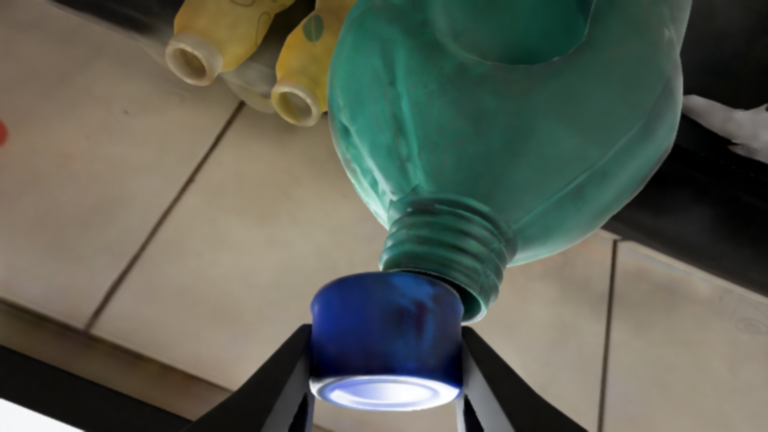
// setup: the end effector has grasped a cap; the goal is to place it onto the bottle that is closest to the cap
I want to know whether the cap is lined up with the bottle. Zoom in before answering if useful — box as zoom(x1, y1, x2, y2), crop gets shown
zoom(230, 82, 580, 432)
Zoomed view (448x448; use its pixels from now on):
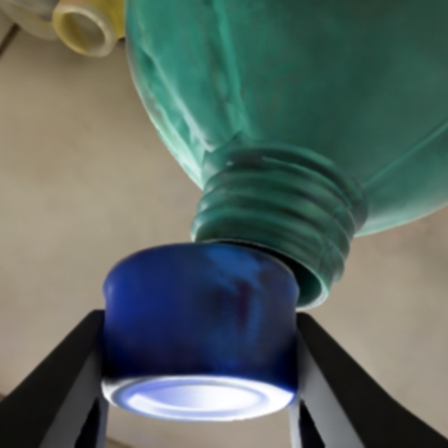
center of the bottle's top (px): (257, 276)
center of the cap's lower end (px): (200, 285)
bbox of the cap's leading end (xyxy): [104, 240, 297, 319]
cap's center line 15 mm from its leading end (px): (199, 368)
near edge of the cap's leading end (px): (210, 241)
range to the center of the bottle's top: 12.1 cm
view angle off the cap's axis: 66.5 deg
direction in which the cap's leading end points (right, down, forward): [0.02, -0.83, 0.56]
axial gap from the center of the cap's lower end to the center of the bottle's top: 6.8 mm
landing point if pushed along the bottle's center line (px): (212, 253)

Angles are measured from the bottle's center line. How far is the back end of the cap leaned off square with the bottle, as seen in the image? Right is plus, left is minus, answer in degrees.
17.6°

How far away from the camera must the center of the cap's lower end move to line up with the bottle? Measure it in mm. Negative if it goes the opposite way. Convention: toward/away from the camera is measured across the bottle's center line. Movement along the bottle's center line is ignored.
3.3
